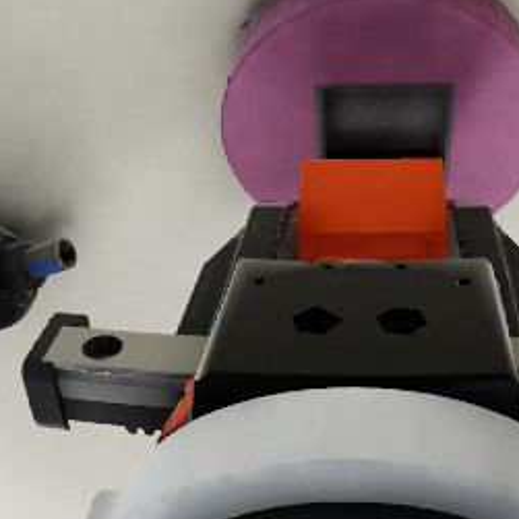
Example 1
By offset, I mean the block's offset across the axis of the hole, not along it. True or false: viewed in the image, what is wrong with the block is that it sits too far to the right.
False
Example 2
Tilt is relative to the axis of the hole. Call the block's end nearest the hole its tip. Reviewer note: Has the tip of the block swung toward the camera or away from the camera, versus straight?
The tip has swung 9° toward the camera.
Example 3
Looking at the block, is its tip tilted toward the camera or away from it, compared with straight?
toward
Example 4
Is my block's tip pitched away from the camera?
No.
